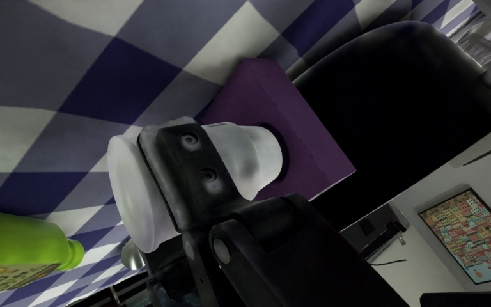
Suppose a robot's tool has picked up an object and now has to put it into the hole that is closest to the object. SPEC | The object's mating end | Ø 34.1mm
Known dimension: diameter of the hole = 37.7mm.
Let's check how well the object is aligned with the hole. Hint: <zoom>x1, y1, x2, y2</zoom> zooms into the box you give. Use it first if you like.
<zoom>70, 0, 370, 300</zoom>
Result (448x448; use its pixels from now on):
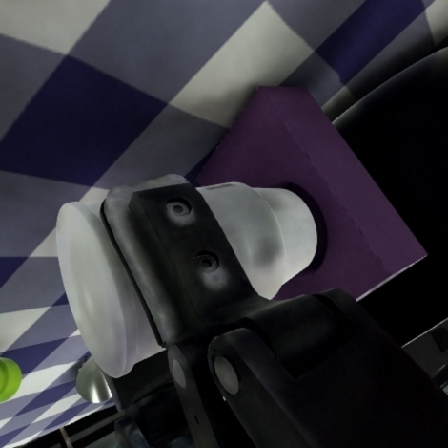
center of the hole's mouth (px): [285, 231]
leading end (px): [290, 229]
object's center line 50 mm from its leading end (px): [160, 269]
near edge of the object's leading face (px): [317, 220]
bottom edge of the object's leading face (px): [302, 267]
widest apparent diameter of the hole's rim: 101 px
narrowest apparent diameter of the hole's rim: 75 px
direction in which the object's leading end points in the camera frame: [0.77, -0.23, 0.60]
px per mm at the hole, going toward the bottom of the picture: 2.7
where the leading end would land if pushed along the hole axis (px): [305, 224]
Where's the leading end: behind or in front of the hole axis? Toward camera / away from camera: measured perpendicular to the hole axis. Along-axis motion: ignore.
in front
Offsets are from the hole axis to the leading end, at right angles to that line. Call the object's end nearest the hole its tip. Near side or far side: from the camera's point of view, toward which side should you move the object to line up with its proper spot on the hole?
Far side
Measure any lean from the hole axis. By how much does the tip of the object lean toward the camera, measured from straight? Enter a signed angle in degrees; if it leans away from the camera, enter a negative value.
8.5°
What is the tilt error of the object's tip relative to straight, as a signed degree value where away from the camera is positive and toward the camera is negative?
-8.5°
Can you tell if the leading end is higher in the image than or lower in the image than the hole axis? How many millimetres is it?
higher, 0.3 mm
